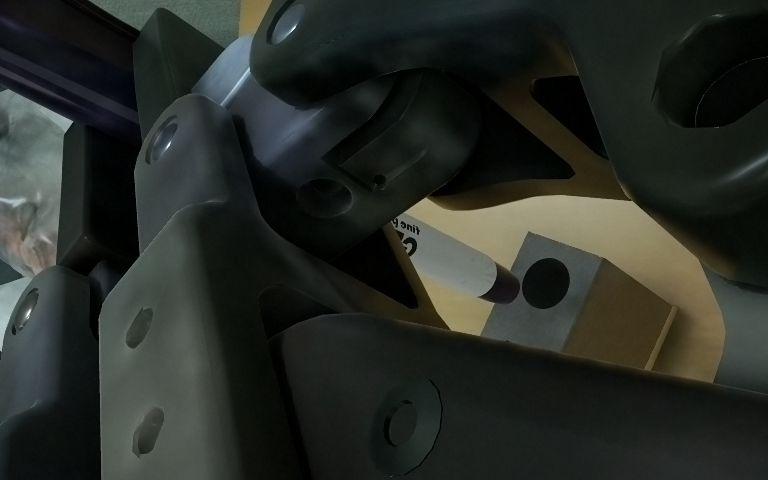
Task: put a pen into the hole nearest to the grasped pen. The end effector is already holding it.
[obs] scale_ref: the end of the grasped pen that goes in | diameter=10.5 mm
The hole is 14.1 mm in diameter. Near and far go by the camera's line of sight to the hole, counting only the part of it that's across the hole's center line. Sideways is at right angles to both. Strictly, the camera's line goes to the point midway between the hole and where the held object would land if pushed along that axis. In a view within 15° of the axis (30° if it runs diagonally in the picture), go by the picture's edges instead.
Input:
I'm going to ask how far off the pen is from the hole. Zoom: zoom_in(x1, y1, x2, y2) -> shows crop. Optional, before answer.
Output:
zoom_in(410, 200, 600, 390)
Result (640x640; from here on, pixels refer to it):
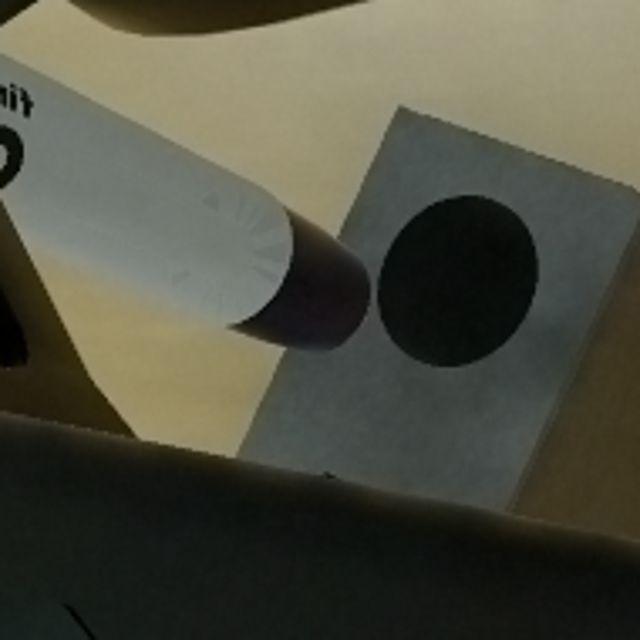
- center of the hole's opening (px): (456,280)
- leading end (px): (336,305)
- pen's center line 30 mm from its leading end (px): (99,189)
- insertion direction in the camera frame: [0.62, 0.32, 0.71]
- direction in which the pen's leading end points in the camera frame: [0.63, 0.30, 0.71]
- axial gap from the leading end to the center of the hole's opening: 0.016 m
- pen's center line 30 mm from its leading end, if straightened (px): (103,181)
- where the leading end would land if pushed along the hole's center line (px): (442,361)
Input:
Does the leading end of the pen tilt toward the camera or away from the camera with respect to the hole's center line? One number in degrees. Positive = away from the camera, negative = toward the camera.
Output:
0.0
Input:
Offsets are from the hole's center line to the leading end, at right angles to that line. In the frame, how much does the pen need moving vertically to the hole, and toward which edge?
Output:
6 mm, toward the top edge
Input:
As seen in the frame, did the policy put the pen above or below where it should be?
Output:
Below
